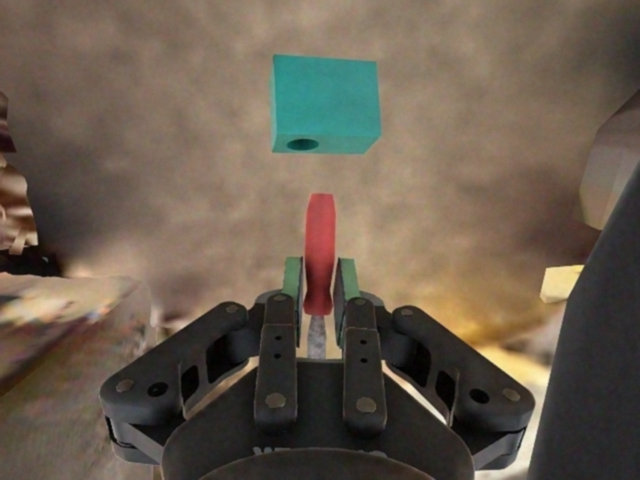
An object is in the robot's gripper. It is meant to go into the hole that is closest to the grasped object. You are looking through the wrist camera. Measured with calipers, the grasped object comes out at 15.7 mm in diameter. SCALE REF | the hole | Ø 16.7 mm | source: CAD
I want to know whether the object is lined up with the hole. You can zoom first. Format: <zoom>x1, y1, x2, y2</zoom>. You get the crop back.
<zoom>240, 70, 470, 300</zoom>
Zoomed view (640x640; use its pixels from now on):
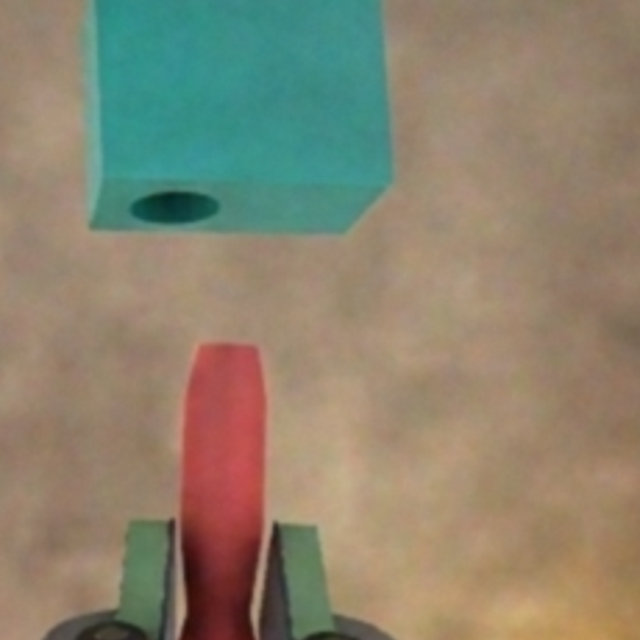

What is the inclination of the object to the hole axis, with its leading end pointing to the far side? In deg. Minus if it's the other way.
-7.2

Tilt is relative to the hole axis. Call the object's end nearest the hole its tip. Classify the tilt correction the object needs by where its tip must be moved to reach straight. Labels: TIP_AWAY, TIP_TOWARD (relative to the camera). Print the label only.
TIP_AWAY

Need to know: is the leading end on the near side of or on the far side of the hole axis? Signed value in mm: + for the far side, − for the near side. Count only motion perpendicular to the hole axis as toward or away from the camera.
6.3

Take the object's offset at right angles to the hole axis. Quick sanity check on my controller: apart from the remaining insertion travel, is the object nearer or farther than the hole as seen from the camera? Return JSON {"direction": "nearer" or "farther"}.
{"direction": "farther"}

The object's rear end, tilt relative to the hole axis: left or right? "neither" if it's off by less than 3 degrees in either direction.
left

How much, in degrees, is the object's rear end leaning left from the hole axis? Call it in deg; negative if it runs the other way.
4.8

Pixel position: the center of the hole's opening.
(174, 208)

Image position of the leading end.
(227, 346)

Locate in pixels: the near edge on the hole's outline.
(173, 191)

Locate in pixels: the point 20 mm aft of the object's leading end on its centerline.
(224, 453)

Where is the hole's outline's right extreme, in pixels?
(221, 206)

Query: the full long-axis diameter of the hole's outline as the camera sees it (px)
91

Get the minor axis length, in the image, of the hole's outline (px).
32

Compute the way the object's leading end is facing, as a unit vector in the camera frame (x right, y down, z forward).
[0.03, -1.00, -0.01]

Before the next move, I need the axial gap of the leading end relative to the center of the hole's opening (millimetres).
25.0

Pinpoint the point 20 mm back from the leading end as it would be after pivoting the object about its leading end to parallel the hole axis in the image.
(233, 452)

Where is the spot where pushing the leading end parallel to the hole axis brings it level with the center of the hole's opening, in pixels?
(220, 218)

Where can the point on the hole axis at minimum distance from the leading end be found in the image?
(181, 341)
